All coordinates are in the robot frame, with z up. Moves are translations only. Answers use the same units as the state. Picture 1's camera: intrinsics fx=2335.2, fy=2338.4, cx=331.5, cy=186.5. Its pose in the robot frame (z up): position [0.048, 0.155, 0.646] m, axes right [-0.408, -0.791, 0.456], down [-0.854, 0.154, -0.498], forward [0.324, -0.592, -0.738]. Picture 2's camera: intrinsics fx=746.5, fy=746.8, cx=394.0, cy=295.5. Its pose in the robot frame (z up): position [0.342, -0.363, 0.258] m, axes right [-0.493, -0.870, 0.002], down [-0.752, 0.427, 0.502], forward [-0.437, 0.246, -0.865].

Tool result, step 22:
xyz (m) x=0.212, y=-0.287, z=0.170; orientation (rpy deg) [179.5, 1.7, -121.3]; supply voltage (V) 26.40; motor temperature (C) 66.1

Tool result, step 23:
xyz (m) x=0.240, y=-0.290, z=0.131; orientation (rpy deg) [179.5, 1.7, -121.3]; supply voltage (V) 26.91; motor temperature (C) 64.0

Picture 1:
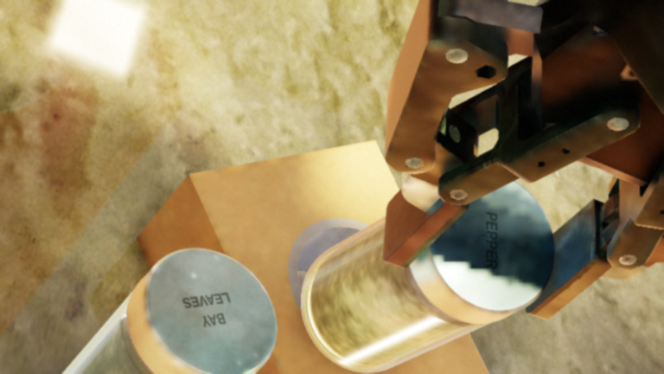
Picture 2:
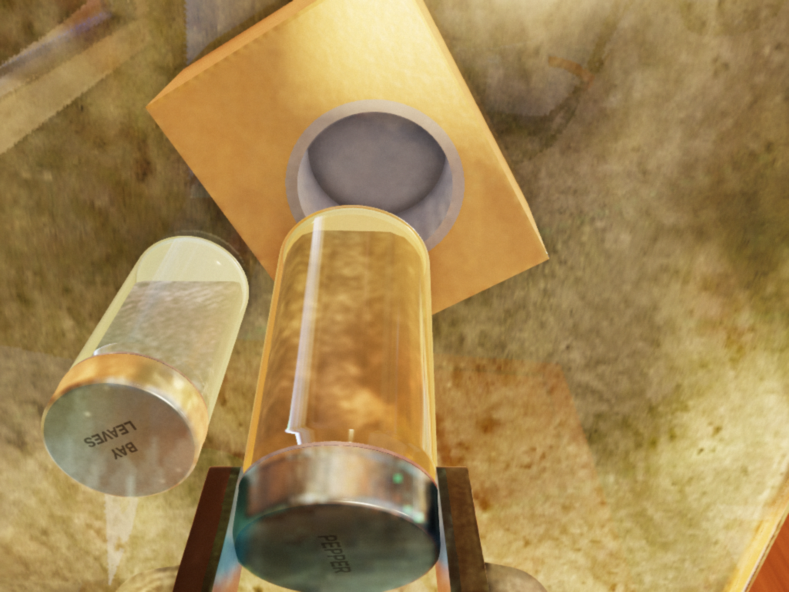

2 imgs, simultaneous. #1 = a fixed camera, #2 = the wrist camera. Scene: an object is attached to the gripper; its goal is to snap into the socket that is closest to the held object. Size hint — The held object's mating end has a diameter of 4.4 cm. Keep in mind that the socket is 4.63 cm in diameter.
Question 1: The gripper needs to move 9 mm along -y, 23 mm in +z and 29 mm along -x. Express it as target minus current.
x=-0.029, y=-0.009, z=0.023

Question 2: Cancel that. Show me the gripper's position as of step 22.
x=0.212, y=-0.287, z=0.170

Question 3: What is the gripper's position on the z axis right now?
0.131

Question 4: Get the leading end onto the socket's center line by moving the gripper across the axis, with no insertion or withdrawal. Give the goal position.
x=0.252, y=-0.304, z=0.131
